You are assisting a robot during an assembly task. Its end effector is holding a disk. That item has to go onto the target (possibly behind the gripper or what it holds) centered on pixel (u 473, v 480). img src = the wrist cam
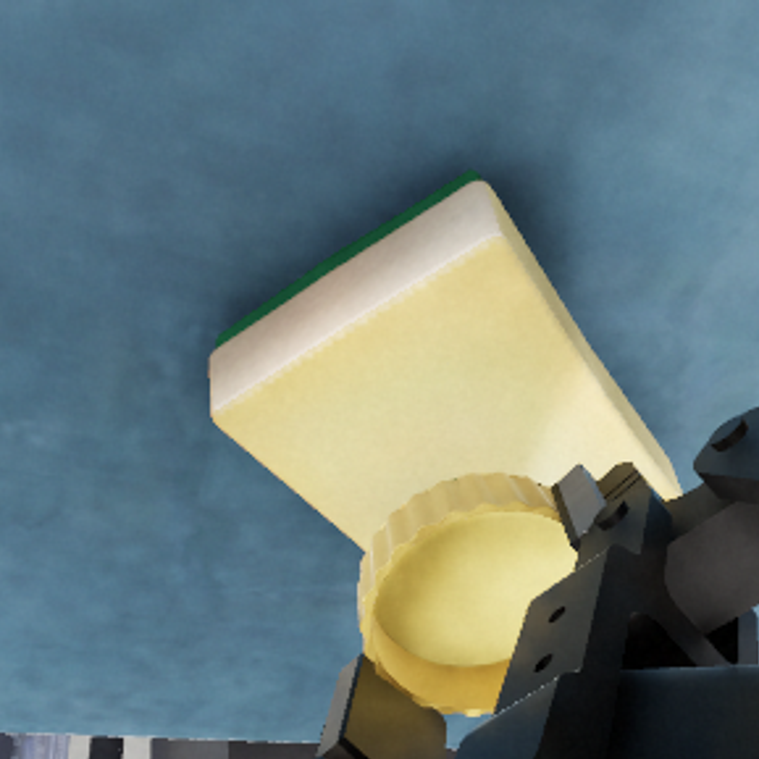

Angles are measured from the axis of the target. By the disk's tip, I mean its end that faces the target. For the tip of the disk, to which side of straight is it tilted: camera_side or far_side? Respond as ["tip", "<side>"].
["tip", "far_side"]

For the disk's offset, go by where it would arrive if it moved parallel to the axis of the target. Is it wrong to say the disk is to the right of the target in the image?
Yes

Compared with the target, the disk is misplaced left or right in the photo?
Left

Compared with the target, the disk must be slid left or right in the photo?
Right

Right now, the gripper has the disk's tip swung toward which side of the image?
Left

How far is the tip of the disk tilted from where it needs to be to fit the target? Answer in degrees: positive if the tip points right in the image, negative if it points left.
-5°

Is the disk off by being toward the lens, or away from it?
Toward the lens, 13.5 mm.

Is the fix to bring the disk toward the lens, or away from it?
Away from the lens, 13.5 mm.

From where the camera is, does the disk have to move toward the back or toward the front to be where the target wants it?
back
